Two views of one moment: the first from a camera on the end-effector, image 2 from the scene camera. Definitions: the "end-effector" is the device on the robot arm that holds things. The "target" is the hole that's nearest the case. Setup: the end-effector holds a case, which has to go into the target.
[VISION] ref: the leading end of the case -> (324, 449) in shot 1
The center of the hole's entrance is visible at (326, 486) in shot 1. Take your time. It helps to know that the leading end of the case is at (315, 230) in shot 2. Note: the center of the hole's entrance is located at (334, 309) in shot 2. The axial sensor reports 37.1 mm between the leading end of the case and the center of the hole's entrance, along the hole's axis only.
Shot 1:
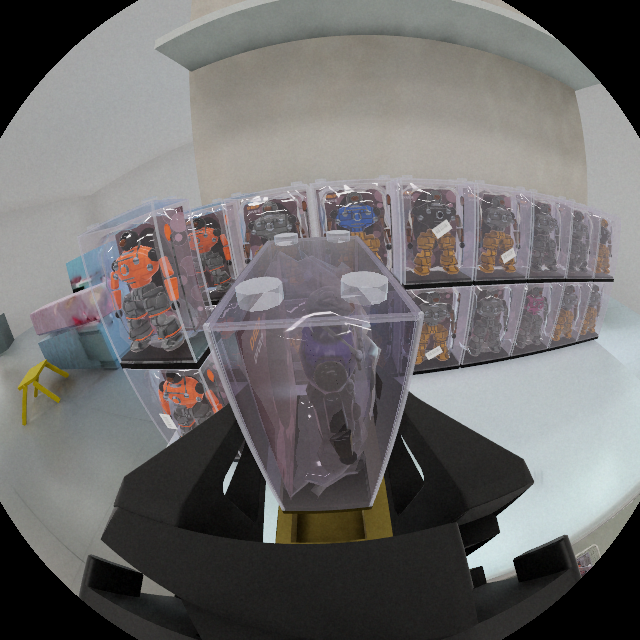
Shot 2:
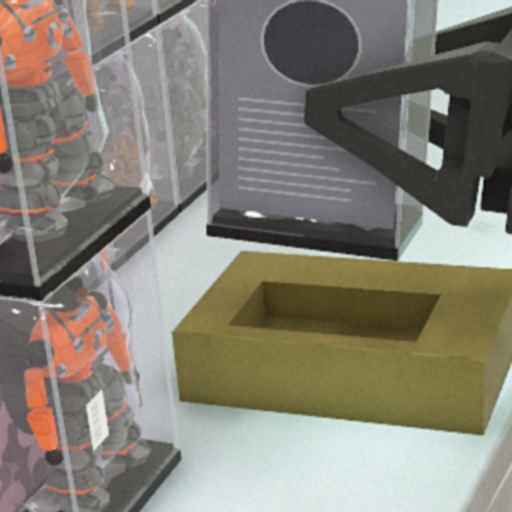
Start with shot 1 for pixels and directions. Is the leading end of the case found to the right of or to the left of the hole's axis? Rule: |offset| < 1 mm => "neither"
Right
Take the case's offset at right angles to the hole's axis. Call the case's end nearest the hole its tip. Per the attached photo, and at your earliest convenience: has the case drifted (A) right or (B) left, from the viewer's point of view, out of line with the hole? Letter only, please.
A
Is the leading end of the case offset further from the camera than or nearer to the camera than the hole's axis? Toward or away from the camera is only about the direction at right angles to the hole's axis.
Further
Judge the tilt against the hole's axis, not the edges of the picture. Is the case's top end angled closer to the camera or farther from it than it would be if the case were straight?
It's angled closer to the camera.
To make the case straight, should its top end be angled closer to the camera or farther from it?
It should be angled farther from the camera.
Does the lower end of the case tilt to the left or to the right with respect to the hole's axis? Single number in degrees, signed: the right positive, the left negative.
-3
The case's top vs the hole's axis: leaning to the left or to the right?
Right
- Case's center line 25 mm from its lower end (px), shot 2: (317, 175)
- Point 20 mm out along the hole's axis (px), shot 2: (332, 269)
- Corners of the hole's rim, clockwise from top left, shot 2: (262, 281), (441, 294), (416, 342), (227, 325)
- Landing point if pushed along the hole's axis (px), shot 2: (320, 306)
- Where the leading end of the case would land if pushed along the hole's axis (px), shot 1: (329, 477)
